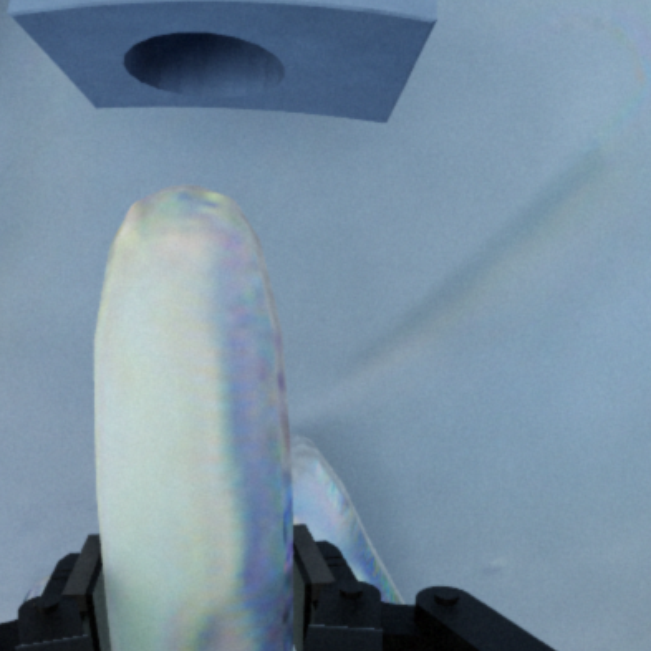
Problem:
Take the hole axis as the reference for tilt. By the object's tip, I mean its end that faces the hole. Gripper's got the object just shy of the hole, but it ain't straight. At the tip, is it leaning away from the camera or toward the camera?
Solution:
Away
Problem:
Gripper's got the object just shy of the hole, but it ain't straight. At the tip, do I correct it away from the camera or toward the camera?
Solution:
Toward
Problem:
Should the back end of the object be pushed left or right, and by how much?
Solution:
Left, 7°
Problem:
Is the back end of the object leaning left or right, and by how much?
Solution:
Right, 7°
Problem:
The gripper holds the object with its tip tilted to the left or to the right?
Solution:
The tip is tilted to the left.
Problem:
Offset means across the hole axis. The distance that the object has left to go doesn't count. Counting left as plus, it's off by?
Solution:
2.2 mm
